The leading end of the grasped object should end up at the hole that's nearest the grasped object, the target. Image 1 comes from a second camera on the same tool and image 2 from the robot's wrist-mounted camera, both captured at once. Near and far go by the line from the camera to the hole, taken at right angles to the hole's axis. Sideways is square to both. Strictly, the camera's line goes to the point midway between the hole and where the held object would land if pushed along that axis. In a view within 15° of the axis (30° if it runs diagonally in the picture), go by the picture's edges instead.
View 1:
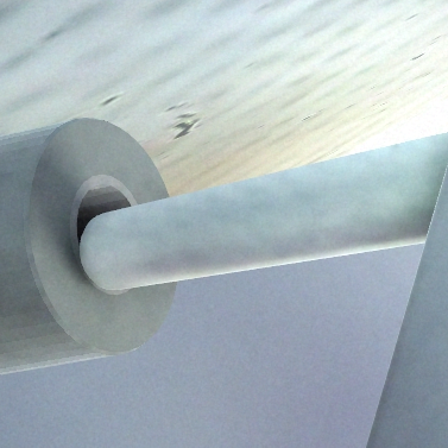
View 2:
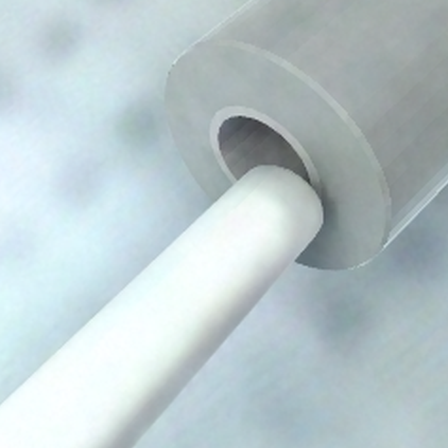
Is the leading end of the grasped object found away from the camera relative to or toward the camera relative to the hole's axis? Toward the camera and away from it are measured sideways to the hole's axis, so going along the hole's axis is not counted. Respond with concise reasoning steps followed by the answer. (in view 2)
View 2: leading end at x=289, y=193, hole at x=262, y=164
View 1: leading end at x=100, y=253, hole at x=109, y=234
Let g be the gap along the axis, d the offset away from view 2's camera, and s the offset downward in view 2
s ≈ 4.5 mm
In view 2 it looks 0.0 mm out along the axis: 0.85 g + 0.53 d - 0.02 s = 0.0
In view 1 it looks 2.2 mm across the axis (down is positive): -1.0 d = 2.2
Solving: g = 1.5 mm, d = -2.2 mm
So: toward

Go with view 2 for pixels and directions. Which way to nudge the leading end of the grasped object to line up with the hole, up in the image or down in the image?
up
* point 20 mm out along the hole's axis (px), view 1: x=240, y=208
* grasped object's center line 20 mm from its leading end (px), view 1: x=230, y=228
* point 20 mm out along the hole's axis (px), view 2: x=139, y=272
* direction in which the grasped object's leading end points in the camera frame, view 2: [0.70, -0.64, 0.32]
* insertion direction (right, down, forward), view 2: [0.74, -0.60, 0.31]
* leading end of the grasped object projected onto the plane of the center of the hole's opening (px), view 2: x=298, y=186
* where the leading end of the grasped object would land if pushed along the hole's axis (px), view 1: x=91, y=255
